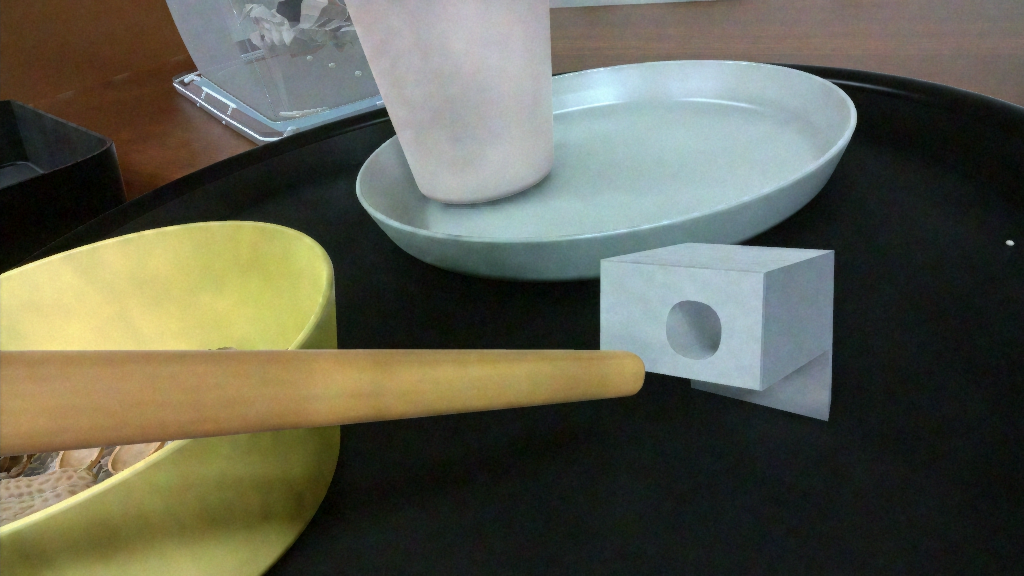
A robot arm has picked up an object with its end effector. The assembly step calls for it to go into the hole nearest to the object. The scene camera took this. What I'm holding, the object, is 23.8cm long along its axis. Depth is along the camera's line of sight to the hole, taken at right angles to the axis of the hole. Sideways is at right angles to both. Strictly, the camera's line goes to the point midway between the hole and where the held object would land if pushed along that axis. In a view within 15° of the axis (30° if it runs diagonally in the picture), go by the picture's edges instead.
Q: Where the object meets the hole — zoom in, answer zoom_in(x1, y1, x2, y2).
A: zoom_in(520, 250, 780, 510)
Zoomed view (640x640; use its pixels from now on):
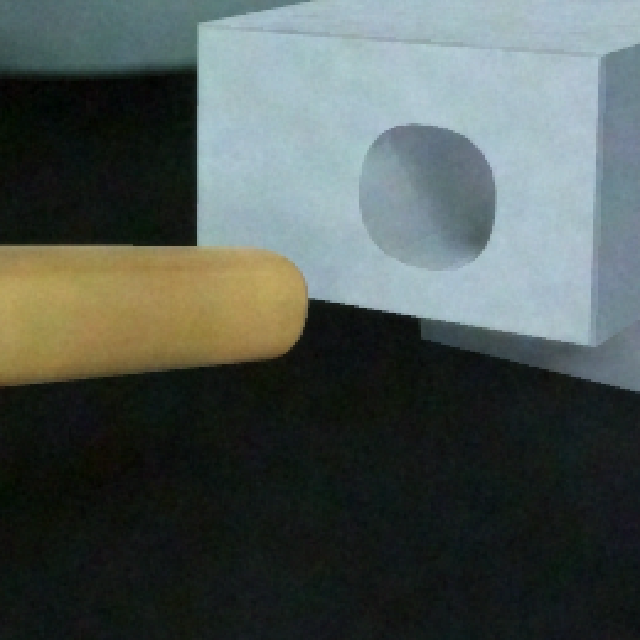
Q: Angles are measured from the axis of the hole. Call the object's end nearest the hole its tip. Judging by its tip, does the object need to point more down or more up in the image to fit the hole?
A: up
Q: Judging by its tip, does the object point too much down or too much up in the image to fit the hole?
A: down
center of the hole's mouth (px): (426, 197)
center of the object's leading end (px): (268, 302)
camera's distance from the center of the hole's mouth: 14.1 cm
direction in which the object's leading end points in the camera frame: [0.65, 0.06, 0.75]
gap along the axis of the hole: 23 mm
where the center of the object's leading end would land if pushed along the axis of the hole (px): (432, 232)
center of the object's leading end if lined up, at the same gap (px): (260, 262)
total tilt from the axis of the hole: 11°
